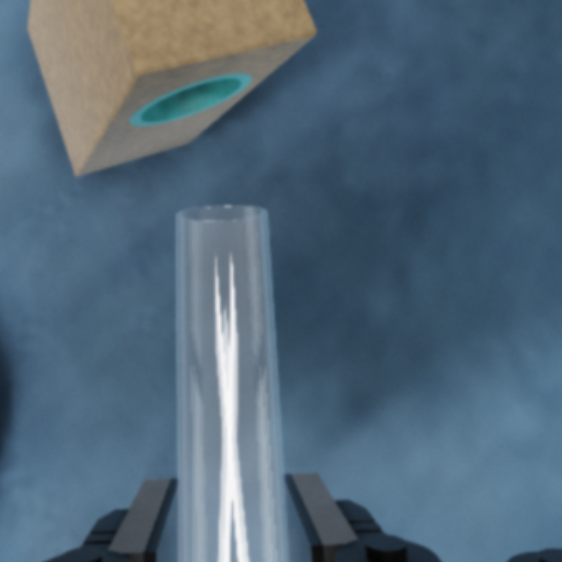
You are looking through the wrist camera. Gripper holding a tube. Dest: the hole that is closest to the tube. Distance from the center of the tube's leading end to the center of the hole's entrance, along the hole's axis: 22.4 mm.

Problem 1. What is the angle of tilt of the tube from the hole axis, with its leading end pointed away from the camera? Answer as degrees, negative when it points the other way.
10

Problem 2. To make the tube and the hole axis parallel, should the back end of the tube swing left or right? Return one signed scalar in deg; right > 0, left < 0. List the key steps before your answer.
Leading end at (221, 213)
50 mm back along its center line: (231, 485)
If it were straight, that would be at (309, 451)
The difference has a component of 81.8 px left
At about 5.26 px/mm, that's 81.8 / 5.26 = 15.6 mm
Its back end leans asin(15.6 / 50) = 18° that way, so its leading end points right
Answer: 18

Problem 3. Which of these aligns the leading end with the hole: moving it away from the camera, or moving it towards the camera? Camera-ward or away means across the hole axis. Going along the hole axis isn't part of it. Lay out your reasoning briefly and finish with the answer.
Leading end at (221, 213), hole at (191, 101)
Gap along the axis ≈ 22.4 mm
Pushed straight in, it lands at (186, 117)
Its miss has a component of 13.2 px away from the camera
Scale that way ≈ 0.99 px/mm
Offset = 13.2 / 0.99 = 13.3 mm
Answer: towards
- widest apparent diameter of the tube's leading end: 92 px
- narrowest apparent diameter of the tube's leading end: 16 px
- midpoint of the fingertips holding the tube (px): (233, 554)
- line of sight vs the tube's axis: 80°
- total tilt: 21°
